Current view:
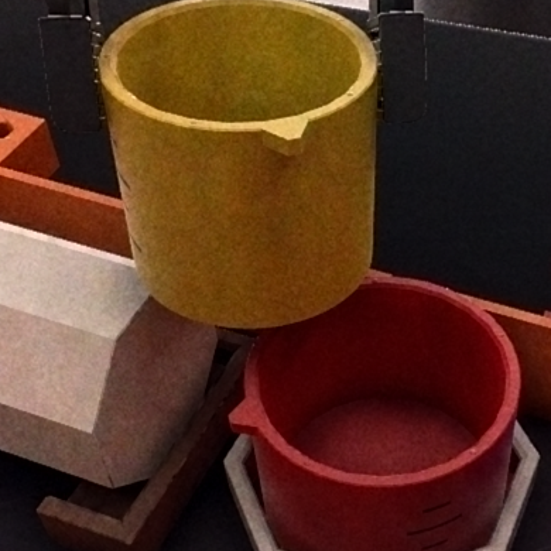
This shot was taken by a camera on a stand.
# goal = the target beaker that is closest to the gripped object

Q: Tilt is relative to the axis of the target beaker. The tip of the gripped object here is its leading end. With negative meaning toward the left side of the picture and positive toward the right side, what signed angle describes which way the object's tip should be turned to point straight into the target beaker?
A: +3°

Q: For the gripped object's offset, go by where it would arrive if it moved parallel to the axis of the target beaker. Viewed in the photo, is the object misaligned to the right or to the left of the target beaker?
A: Left

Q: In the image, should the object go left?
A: No

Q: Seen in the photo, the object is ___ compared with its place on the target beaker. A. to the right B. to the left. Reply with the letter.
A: B

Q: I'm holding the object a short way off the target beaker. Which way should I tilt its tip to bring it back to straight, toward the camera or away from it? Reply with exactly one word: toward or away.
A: away

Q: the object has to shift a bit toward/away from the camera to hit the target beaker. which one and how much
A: toward, 23.6 mm

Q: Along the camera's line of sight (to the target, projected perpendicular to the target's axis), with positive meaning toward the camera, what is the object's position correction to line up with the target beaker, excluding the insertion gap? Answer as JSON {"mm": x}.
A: {"mm": 23.6}
